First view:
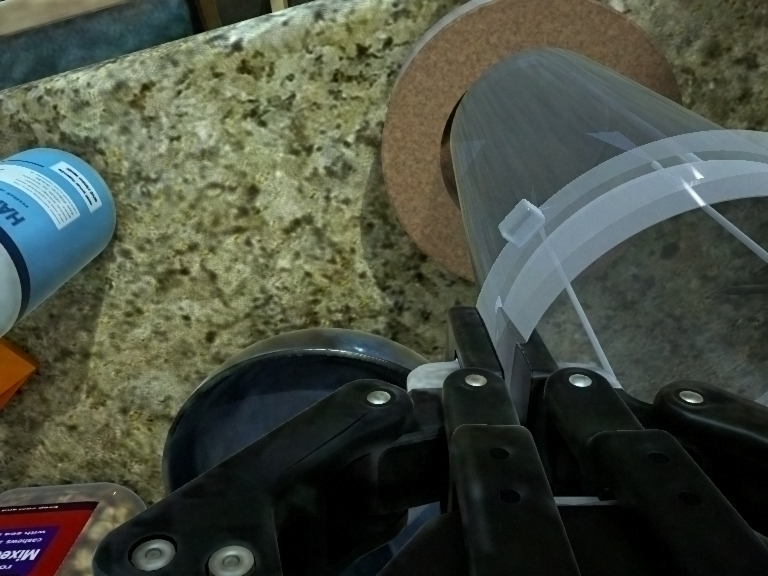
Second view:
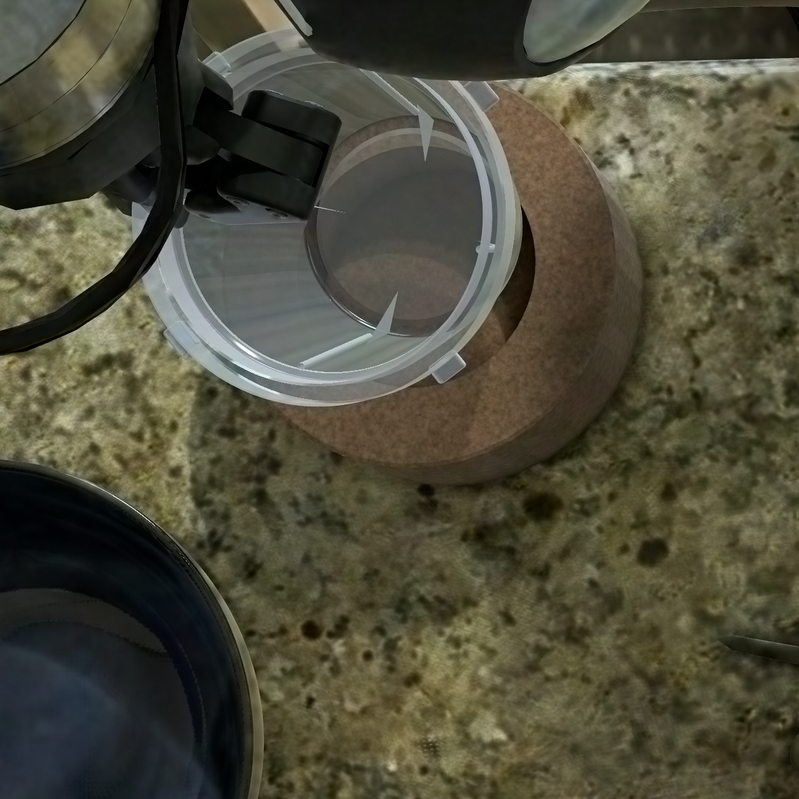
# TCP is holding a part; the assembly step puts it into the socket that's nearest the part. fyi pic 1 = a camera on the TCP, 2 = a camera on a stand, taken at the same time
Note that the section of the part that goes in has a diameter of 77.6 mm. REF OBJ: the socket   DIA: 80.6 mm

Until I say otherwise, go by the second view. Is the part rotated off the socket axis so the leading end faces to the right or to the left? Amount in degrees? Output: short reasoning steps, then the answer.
Leading end at (413, 227)
50 mm back along its center line: (386, 224)
If it were straight, that would be at (375, 196)
The difference has a component of 10.4 px to the right
At about 3.15 px/mm, that's 10.4 / 3.15 = 3.3 mm
Its back end leans asin(3.3 / 50) = 4° that way, so its leading end points to the left
=> left, 4°

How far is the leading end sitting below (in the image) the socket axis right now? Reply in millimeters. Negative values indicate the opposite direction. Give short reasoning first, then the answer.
Leading end at (413, 227), socket at (414, 266)
Gap along the axis ≈ 10.3 mm
Pushed straight in, it lands at (420, 232)
Its miss has a component of 33.0 px toward the top of the picture
Scale that way ≈ 2.99 px/mm
Offset = 33.0 / 2.99 = 11.0 mm
=> -11.0

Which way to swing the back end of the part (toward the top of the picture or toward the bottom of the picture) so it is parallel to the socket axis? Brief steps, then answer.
Leading end at (413, 227)
50 mm back along its center line: (386, 224)
If it were straight, that would be at (375, 196)
The difference has a component of 27.4 px toward the bottom of the picture
At about 3.19 px/mm, that's 27.4 / 3.19 = 8.6 mm
Its back end leans asin(8.6 / 50) = 10° that way, so its leading end points toward the top of the picture
=> up

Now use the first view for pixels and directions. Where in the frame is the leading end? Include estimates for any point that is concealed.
(533, 133)

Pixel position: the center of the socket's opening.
(530, 154)

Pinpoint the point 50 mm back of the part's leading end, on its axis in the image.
(568, 181)

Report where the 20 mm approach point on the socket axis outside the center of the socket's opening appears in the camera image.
(537, 165)

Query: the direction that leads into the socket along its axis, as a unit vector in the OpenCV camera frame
[0.05, -0.41, 0.91]

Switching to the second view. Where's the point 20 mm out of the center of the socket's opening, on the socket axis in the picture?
(400, 255)

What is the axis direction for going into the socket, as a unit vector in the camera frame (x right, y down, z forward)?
[0.24, 0.13, 0.96]

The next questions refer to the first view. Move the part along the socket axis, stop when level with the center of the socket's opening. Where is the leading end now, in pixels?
(530, 128)
